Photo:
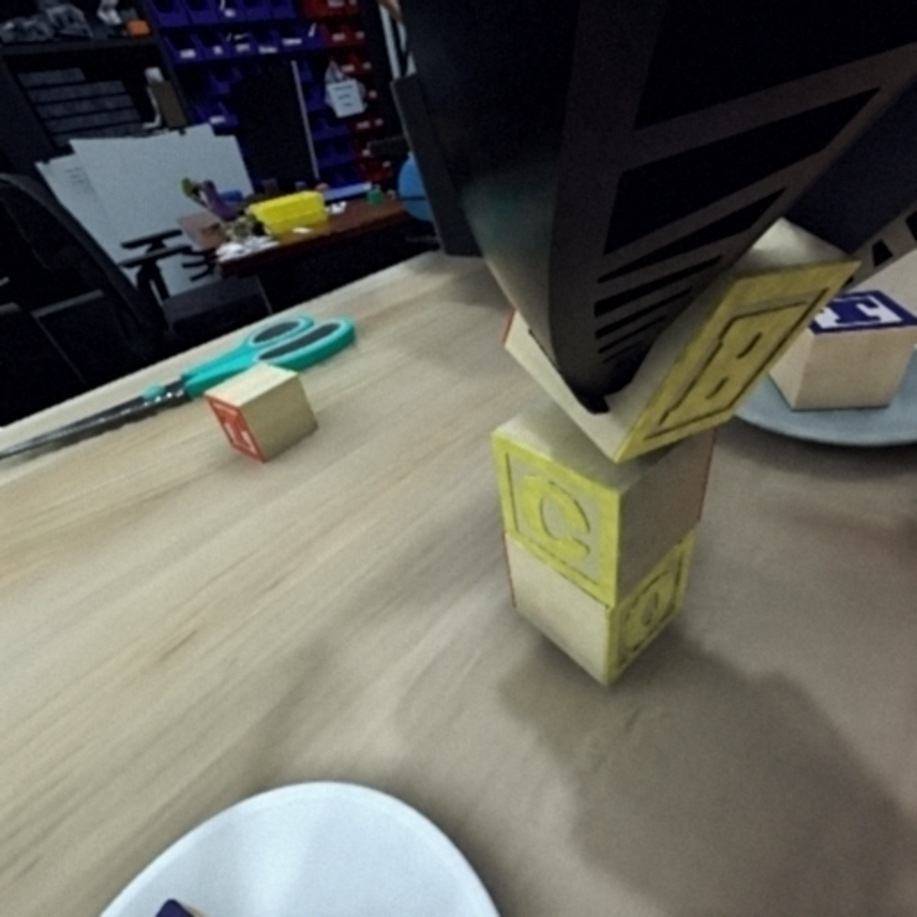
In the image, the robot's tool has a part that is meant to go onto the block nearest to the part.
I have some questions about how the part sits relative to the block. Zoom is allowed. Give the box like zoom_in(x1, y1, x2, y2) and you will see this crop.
zoom_in(390, 130, 910, 650)
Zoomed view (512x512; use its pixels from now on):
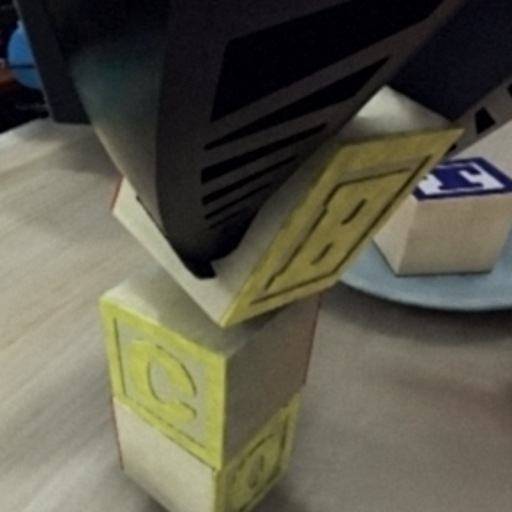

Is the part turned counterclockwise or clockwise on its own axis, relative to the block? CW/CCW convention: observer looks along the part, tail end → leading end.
clockwise

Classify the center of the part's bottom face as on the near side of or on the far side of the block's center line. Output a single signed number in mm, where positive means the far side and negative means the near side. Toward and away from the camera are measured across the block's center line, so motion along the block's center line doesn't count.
-0.2

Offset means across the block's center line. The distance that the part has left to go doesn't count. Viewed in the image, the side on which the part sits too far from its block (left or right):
Right

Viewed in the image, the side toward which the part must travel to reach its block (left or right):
Left

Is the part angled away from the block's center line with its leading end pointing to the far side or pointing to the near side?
far side

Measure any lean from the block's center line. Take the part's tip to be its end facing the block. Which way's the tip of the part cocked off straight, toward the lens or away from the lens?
Away

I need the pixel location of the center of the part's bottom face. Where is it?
(220, 247)

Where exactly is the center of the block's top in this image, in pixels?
(208, 285)

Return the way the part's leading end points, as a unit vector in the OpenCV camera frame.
[-0.20, 0.66, 0.72]

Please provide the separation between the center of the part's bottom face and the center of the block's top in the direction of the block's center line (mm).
8.1

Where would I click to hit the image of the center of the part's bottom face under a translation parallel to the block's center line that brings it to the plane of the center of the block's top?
(219, 285)
